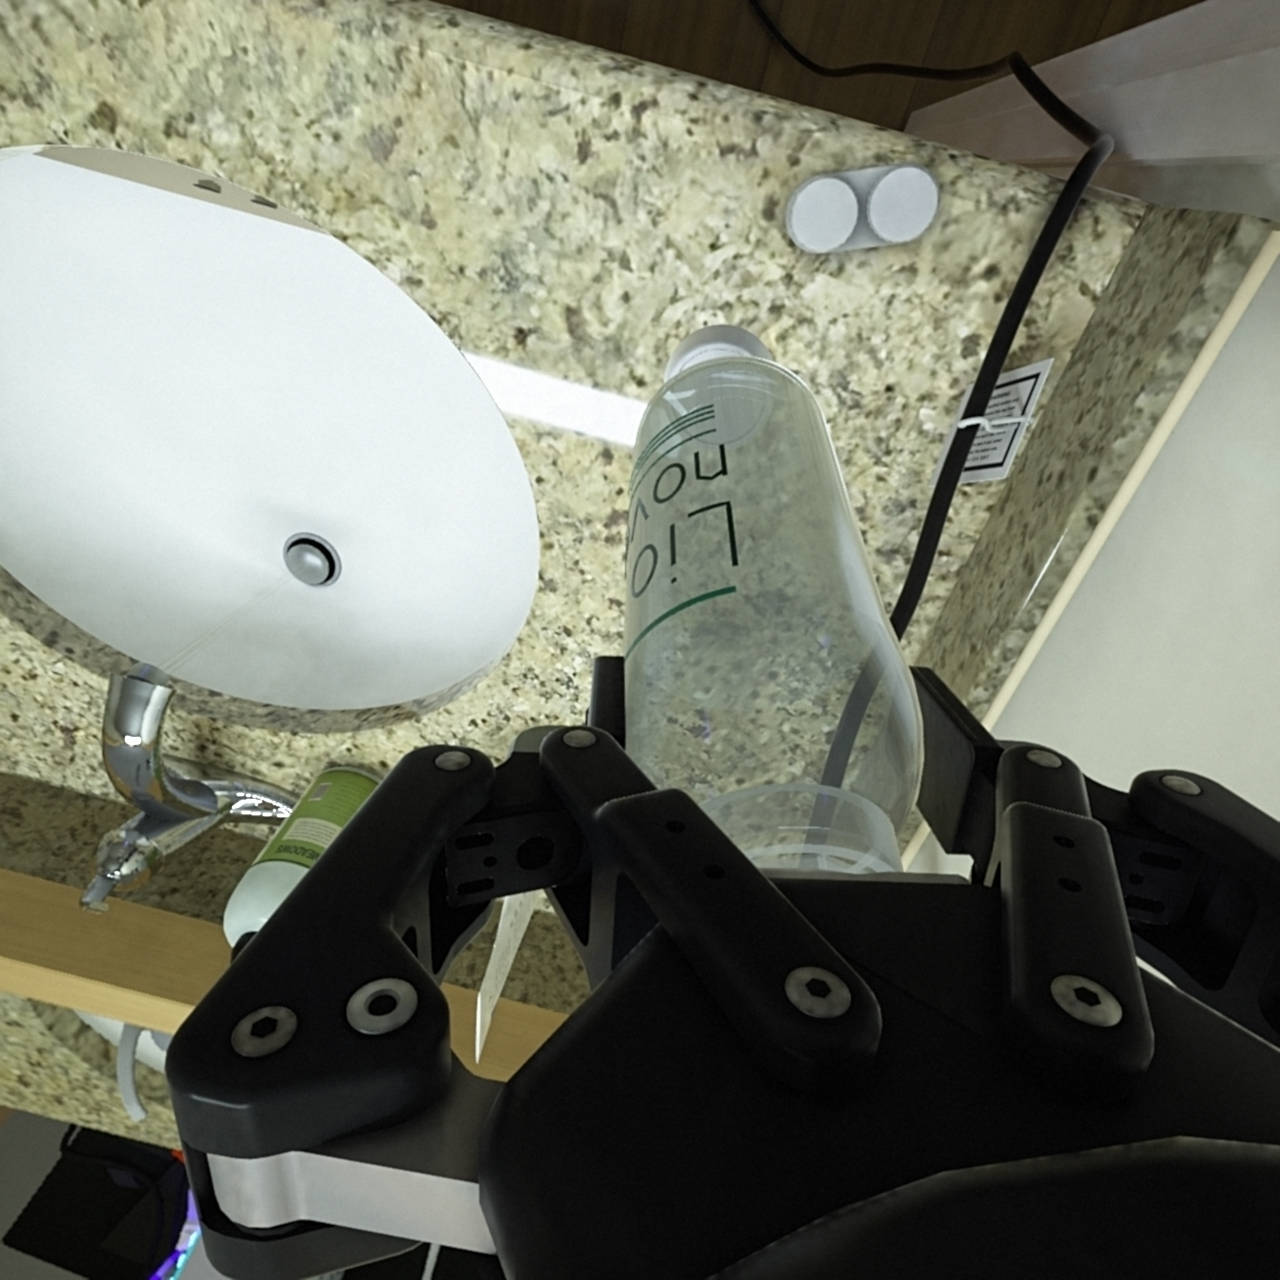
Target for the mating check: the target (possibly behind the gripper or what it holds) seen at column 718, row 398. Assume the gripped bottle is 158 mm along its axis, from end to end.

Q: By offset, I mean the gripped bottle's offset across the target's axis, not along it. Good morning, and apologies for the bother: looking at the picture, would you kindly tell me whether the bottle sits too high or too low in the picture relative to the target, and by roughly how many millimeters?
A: Too low, by 8.7 mm
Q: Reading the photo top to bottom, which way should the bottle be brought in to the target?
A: Toward the top
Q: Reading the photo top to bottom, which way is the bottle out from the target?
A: Toward the bottom
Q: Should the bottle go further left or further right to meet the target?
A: left
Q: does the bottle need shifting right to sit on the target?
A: no
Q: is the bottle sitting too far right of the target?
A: yes
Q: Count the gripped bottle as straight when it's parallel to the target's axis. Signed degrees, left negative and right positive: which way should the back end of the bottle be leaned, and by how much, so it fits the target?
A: -6°
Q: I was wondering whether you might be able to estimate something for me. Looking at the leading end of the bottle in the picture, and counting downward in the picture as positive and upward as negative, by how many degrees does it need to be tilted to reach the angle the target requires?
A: +16°
